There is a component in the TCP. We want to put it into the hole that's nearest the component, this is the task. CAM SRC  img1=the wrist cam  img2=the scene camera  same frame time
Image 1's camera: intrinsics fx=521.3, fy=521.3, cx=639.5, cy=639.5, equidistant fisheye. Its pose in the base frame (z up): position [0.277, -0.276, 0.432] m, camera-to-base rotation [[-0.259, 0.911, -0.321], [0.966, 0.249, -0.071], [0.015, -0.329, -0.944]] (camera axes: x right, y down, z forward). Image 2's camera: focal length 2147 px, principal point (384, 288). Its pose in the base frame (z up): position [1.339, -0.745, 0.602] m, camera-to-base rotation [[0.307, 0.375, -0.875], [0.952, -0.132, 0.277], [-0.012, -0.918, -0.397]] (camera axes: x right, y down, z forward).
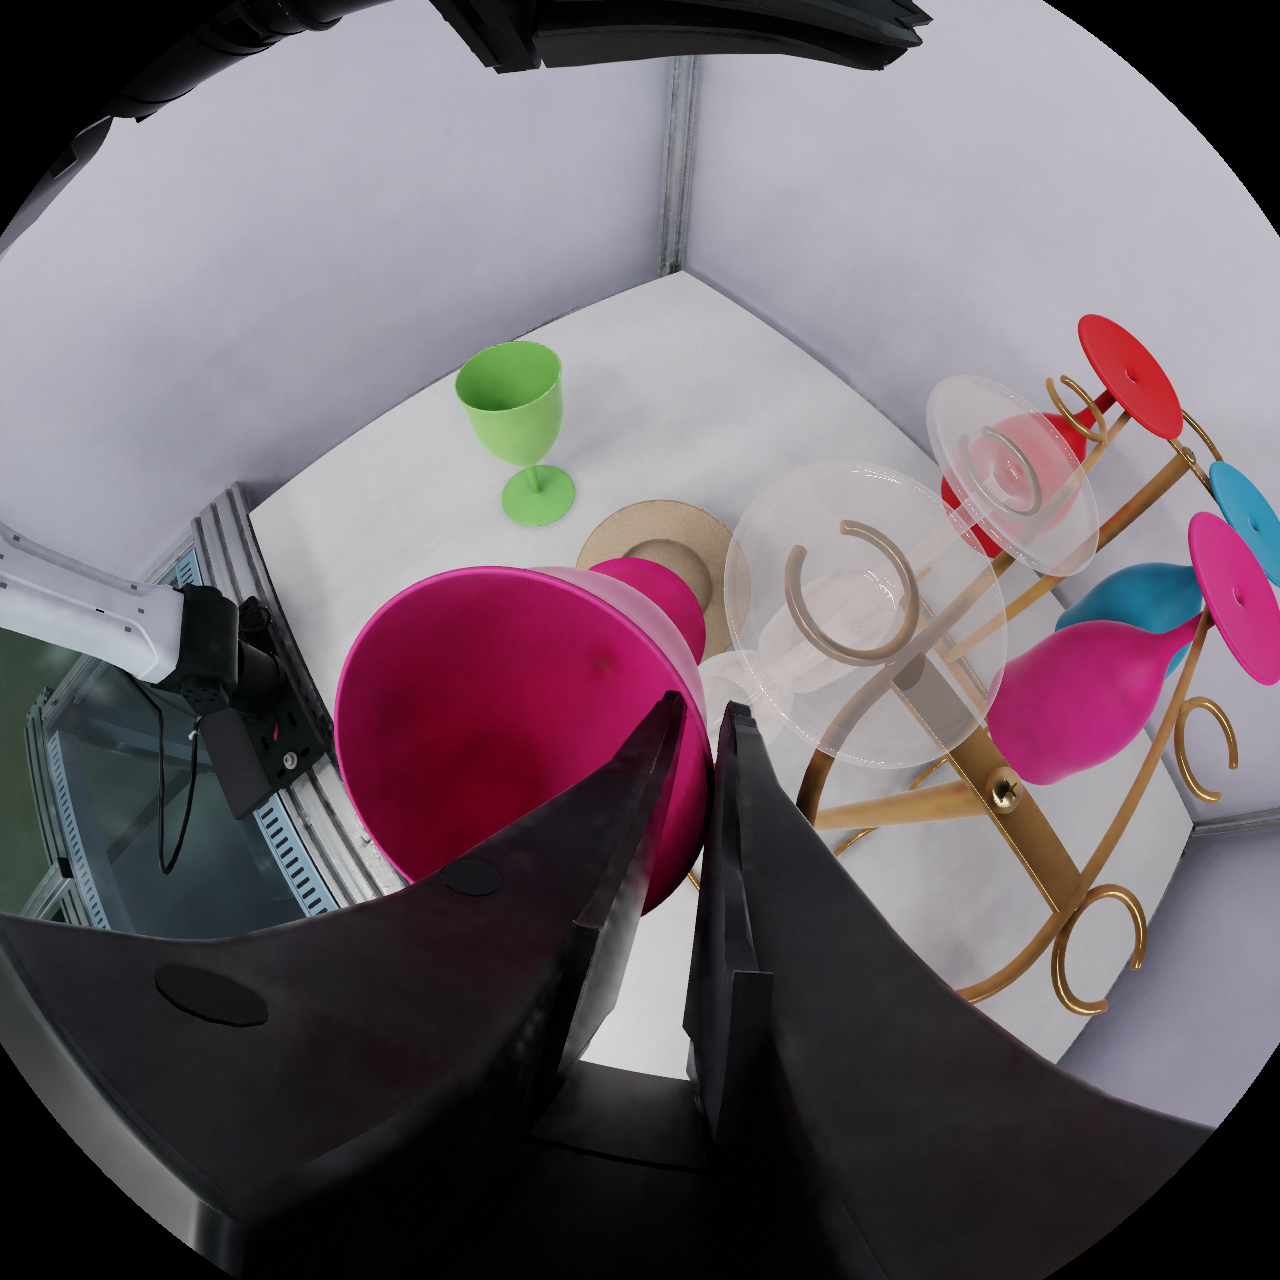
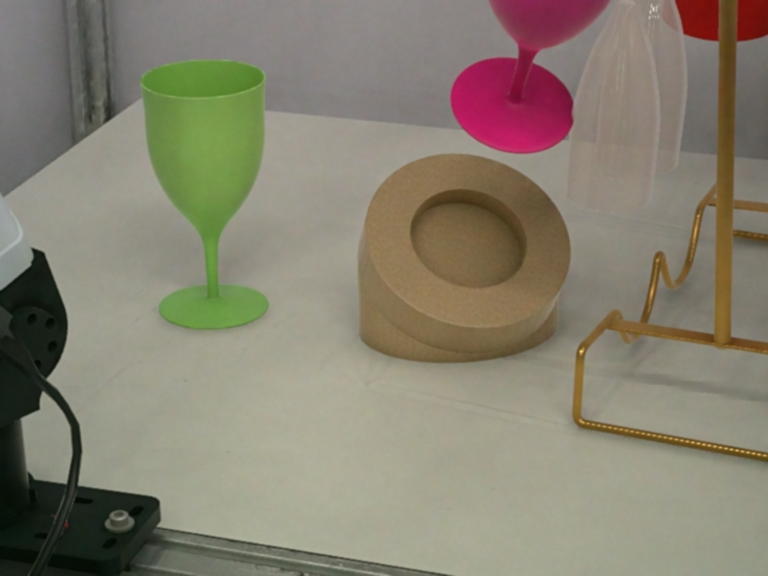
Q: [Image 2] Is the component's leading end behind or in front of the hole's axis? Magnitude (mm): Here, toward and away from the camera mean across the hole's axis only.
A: In front, 0.9 mm
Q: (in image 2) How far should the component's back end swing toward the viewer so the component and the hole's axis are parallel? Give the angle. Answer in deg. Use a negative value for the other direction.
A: 2.9
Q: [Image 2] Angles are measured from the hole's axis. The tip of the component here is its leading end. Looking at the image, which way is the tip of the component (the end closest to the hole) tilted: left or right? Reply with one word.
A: right
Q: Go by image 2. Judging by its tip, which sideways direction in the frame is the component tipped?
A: Right
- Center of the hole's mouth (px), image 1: (660, 590)
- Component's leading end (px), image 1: (628, 634)
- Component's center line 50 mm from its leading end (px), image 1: (609, 655)
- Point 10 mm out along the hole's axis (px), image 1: (659, 592)
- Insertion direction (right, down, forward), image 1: [0.14, -0.25, 0.96]
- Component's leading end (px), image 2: (512, 105)
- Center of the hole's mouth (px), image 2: (468, 237)
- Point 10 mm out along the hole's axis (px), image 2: (471, 229)
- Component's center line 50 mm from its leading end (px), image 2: (527, 49)
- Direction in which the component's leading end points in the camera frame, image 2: [-0.13, 0.59, 0.79]
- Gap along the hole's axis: 142.4 mm
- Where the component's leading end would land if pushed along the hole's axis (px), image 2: (465, 237)
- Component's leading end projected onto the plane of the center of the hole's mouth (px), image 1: (658, 589)
